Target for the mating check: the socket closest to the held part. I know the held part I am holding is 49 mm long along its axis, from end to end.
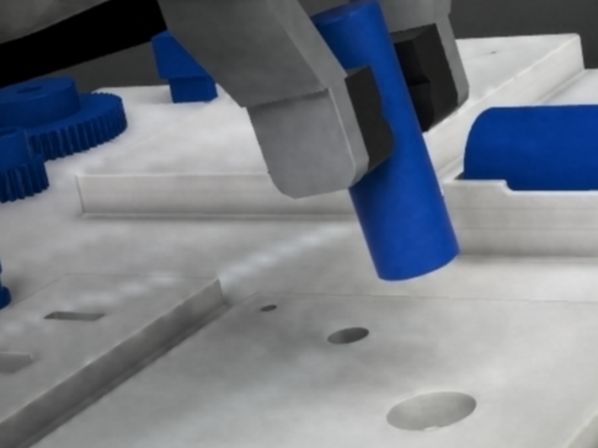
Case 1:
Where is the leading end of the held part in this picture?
[419, 264]

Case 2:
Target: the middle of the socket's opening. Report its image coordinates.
[431, 409]

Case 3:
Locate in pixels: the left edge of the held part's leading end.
[378, 277]

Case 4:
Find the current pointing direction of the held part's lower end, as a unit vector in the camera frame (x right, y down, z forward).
[0.30, 0.92, 0.25]

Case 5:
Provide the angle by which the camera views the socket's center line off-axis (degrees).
66°

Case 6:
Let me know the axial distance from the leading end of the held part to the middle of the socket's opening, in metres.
0.0295 m

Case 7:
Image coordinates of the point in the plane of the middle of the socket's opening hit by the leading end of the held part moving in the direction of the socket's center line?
[444, 409]

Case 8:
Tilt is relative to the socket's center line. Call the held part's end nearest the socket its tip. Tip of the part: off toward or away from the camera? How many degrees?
Toward, 3°

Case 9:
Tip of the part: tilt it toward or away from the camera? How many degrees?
Away, 3°

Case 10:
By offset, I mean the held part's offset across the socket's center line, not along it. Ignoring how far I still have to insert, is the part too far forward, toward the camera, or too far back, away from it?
It's too far forward.

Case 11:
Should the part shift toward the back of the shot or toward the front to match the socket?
Toward the back

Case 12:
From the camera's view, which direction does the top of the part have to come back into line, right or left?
Right

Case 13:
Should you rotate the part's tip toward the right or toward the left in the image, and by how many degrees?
Toward the left, 8°
